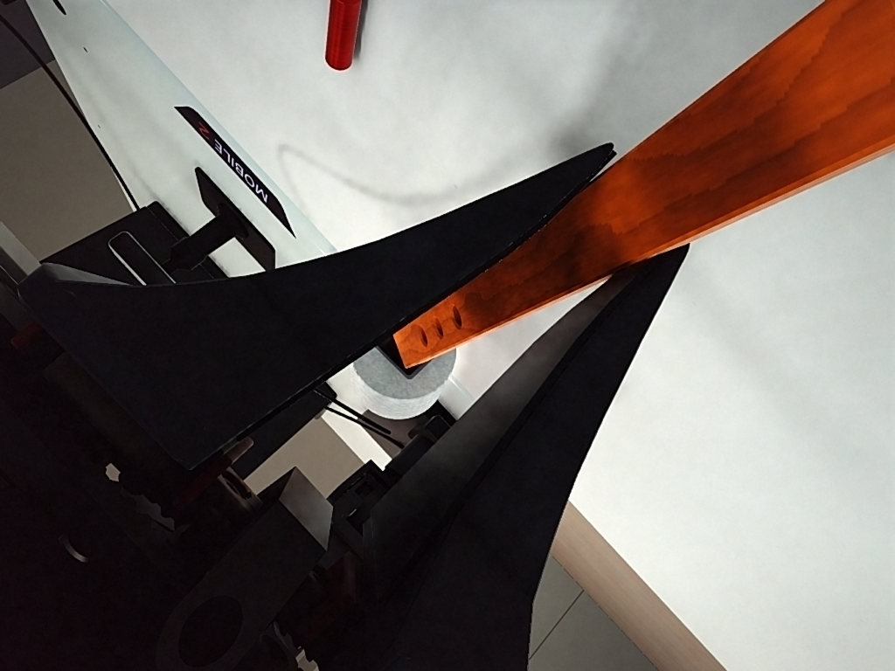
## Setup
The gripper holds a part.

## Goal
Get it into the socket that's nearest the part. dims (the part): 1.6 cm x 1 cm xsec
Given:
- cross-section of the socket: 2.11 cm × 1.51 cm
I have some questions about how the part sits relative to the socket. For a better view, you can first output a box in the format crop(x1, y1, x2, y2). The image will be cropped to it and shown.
crop(330, 250, 510, 430)
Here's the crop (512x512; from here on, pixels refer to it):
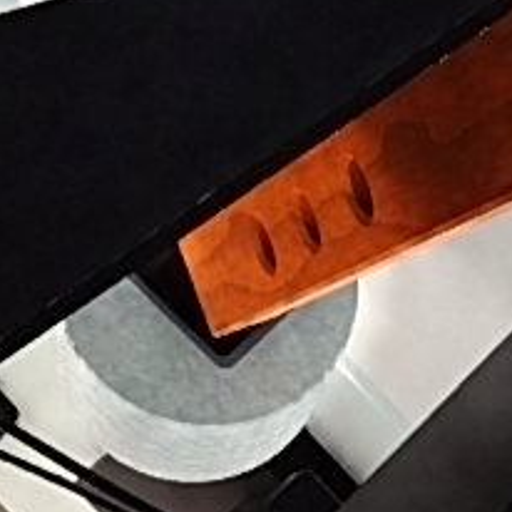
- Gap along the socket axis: 0.0083 m

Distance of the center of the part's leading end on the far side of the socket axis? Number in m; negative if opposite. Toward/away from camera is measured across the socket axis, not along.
-0.0020

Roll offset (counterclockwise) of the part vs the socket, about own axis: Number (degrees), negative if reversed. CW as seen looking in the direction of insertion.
-23

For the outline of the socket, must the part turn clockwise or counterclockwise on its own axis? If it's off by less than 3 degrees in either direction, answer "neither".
Counterclockwise
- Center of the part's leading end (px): (224, 278)
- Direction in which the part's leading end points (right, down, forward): [-0.28, 0.15, 0.95]

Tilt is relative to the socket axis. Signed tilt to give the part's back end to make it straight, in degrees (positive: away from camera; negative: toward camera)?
+9°

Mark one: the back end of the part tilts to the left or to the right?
right

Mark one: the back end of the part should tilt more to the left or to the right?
left
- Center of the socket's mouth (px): (209, 280)
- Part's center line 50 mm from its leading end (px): (315, 224)

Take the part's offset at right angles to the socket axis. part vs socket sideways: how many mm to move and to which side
2.2 mm, left

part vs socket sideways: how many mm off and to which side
2.2 mm, right
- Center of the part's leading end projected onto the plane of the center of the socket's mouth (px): (219, 295)
